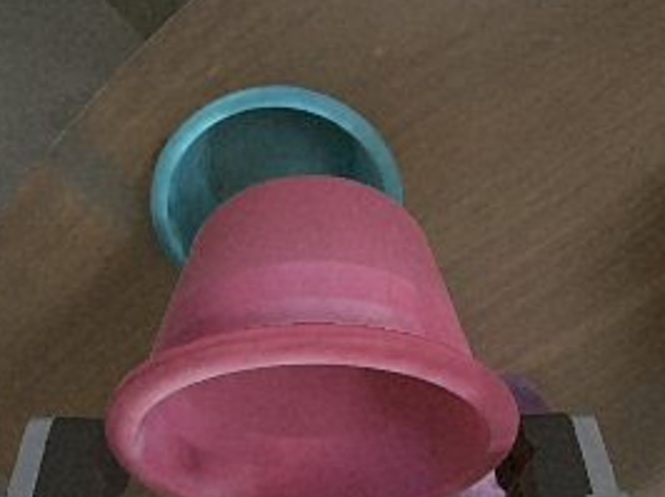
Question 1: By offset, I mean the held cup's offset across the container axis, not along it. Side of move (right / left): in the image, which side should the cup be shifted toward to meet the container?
Left

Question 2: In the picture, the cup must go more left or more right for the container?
More left

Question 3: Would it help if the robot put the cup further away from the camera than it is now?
Yes

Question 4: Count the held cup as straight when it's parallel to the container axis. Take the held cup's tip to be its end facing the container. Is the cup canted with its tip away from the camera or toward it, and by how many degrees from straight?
Tip toward the camera, 13°

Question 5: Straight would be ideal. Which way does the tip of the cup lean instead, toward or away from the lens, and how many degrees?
Toward the lens, 13°
